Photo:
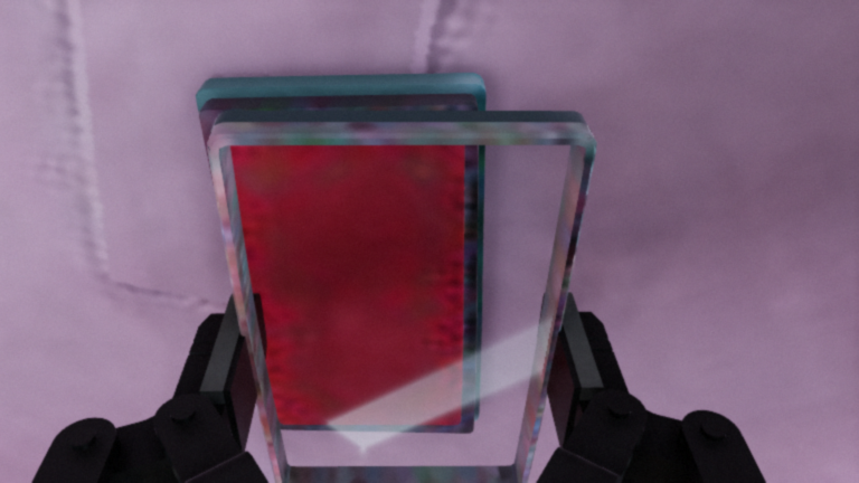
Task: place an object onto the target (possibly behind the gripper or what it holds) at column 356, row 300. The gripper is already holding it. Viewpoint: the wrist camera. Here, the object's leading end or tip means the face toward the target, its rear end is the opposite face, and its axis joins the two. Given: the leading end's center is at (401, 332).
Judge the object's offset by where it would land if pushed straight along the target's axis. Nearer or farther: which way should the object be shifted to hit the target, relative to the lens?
Farther
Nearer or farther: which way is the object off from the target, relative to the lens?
Nearer
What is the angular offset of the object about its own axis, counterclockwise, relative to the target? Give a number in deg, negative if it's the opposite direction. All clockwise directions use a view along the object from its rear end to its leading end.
-3
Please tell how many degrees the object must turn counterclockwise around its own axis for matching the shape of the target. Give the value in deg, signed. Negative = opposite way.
3
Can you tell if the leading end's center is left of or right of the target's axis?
Right
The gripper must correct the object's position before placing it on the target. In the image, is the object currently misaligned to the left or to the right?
To the right
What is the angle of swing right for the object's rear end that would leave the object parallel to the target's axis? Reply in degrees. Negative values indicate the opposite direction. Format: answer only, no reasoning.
-4
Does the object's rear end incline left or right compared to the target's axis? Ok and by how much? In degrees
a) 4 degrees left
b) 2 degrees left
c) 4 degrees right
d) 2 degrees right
c
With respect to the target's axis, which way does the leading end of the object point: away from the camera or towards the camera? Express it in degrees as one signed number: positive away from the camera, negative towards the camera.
-4
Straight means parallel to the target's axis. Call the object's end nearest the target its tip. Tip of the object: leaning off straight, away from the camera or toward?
Toward
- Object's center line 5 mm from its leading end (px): (401, 346)
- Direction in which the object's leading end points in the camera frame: [-0.04, -0.62, 0.78]
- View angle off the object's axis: 46 degrees
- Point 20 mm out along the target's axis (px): (348, 346)
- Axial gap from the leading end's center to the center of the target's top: 24 mm
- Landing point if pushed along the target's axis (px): (405, 276)
